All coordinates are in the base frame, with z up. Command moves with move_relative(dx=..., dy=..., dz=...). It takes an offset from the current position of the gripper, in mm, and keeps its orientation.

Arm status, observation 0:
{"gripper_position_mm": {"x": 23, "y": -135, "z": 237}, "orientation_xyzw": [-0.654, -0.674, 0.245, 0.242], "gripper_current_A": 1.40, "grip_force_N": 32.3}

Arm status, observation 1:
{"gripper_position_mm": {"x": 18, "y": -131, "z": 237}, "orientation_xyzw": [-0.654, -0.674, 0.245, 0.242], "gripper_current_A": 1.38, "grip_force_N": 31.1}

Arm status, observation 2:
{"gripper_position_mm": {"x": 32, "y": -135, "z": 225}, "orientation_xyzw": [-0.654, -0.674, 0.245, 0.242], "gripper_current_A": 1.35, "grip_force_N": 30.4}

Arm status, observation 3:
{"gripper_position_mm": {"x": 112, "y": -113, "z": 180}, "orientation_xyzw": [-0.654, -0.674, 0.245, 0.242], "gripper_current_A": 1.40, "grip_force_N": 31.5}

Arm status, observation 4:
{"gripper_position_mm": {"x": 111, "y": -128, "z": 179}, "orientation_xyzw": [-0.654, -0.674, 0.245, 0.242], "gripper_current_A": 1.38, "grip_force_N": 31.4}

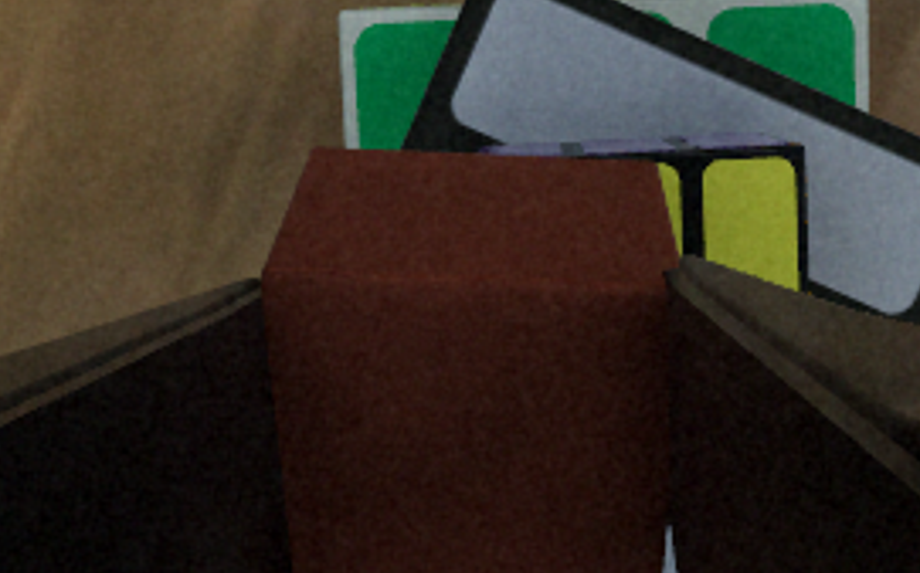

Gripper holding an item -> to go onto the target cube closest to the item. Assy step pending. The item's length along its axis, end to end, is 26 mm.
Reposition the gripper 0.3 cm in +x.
move_relative(dx=3, dy=0, dz=0)
